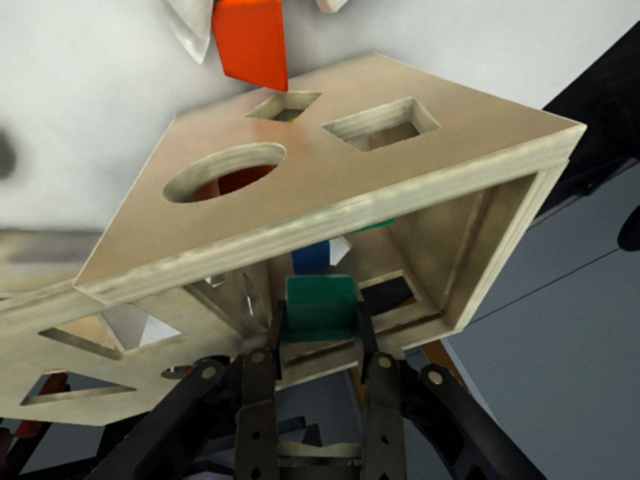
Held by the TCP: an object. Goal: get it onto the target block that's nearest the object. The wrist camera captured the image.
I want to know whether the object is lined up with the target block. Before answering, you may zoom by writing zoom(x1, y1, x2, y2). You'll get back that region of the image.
zoom(270, 210, 430, 370)
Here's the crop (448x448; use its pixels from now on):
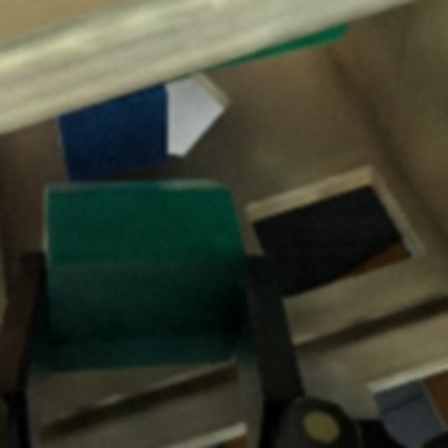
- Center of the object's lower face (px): (126, 199)
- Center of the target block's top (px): (116, 141)
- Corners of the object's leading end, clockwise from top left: (44, 178), (213, 175), (199, 217), (43, 222)
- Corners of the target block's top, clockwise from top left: (55, 114), (169, 93), (169, 164), (68, 184)
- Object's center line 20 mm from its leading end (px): (135, 274)
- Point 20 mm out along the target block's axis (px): (132, 201)
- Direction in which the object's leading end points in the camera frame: [-0.11, -0.73, 0.68]
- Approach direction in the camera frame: [-0.22, -0.69, 0.69]
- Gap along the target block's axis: 20.9 mm
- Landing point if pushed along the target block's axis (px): (110, 135)
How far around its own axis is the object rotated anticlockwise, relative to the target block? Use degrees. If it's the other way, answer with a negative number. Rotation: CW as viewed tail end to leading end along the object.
-8.3
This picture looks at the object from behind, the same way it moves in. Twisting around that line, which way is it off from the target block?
Clockwise.
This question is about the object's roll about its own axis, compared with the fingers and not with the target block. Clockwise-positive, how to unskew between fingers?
-6.7°
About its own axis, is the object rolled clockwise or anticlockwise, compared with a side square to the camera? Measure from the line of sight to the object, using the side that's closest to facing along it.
Clockwise
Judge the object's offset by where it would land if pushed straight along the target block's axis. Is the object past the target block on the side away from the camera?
No
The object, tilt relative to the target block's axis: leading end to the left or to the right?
Right
